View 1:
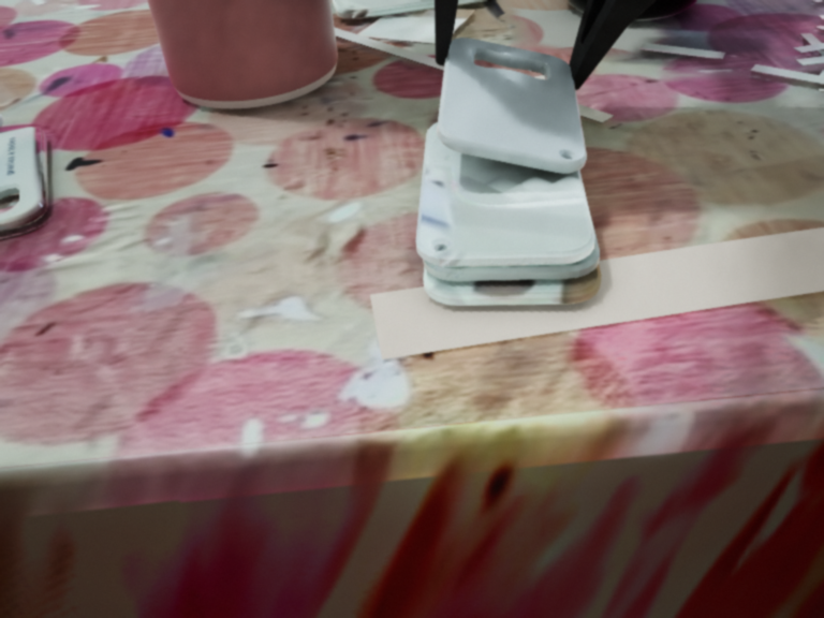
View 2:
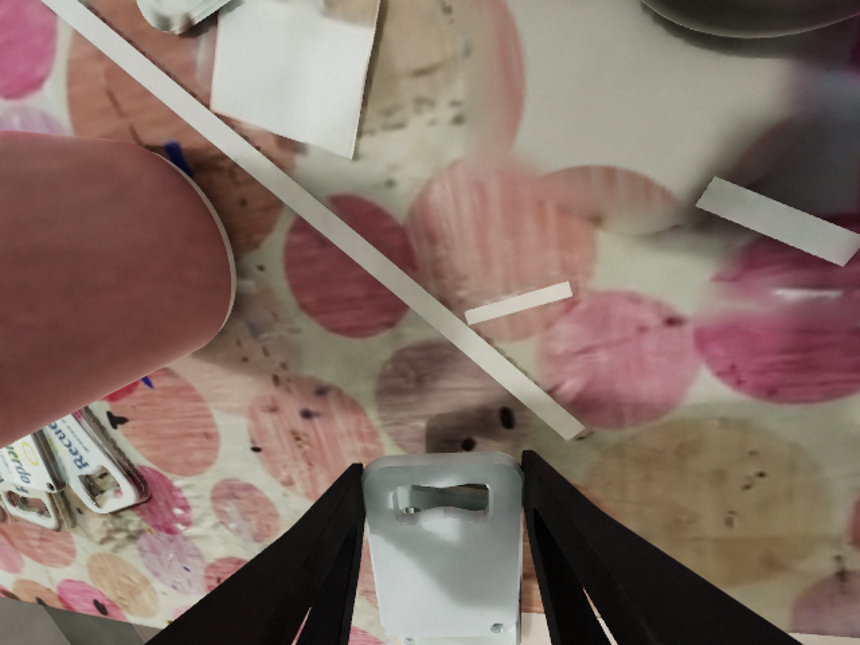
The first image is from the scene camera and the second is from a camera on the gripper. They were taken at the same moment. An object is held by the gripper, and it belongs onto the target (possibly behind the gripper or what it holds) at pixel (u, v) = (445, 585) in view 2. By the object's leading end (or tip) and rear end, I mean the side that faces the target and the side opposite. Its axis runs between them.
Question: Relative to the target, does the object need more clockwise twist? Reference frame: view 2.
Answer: No.
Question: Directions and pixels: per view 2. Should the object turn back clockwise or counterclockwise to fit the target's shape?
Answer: counterclockwise
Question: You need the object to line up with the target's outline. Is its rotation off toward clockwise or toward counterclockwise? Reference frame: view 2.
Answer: It's off toward clockwise.
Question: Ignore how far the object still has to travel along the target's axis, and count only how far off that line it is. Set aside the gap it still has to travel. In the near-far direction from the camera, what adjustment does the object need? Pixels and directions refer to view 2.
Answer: Move it farther from the camera.
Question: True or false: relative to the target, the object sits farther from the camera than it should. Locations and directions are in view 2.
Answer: False
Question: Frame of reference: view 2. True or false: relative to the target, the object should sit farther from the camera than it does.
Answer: True
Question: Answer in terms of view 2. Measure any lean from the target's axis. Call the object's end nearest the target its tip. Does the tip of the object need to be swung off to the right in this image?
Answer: Yes.
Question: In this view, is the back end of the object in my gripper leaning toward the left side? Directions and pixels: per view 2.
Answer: No
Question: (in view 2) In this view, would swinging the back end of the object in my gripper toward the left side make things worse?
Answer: No
